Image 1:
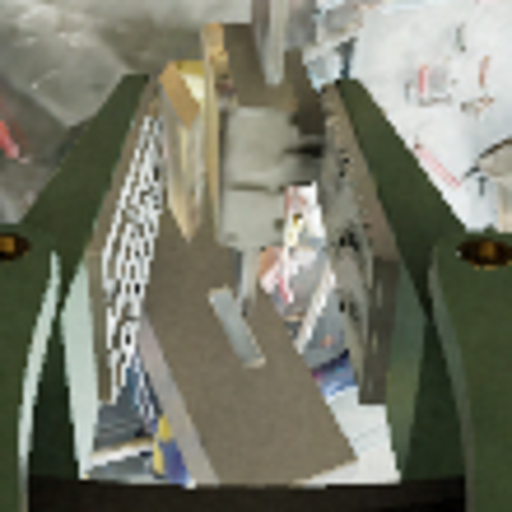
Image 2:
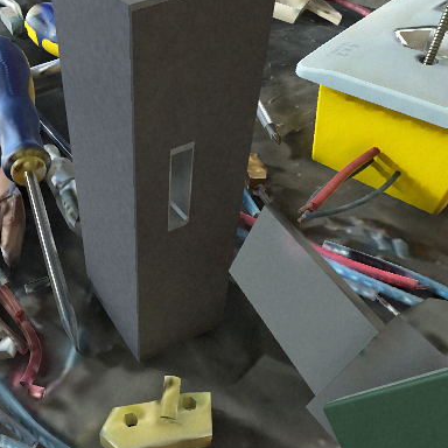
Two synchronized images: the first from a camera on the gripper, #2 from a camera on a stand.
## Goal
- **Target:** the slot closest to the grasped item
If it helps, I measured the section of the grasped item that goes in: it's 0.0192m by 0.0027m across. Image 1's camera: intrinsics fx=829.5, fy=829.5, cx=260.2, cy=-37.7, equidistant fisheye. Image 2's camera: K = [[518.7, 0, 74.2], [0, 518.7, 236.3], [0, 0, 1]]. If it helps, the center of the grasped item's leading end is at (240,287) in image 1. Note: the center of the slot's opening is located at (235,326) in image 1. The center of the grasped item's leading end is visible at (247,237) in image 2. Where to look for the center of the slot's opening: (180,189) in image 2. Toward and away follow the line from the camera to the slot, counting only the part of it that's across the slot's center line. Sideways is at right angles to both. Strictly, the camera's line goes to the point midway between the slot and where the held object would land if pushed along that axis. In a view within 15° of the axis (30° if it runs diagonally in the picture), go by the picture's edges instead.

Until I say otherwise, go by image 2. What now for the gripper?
Tilt the grasped item's rear end 5 degrees up in the image and 3 degrees towards the camera, pivoting on its leading end. Roll it 14 degrees counterclockwise, as seen from its rear end. Shift the grasped item 2.9 mm down in the image and 2.1 mm away from the camera. Then guide it straight in.
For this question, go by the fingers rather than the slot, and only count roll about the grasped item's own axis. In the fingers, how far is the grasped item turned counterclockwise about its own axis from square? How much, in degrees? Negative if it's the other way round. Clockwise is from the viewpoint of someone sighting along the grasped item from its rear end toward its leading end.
9
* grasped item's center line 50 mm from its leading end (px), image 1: (251,116)
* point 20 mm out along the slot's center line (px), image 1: (239,282)
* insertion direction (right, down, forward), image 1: [-0.06, 0.84, 0.54]
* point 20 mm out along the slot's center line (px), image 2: (232,242)
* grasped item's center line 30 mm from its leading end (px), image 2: (354,361)
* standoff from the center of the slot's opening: 22.8 mm
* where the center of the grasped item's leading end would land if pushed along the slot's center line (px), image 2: (185,176)
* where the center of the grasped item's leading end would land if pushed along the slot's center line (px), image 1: (236,338)
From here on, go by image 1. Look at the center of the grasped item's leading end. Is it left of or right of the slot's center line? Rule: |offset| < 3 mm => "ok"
ok
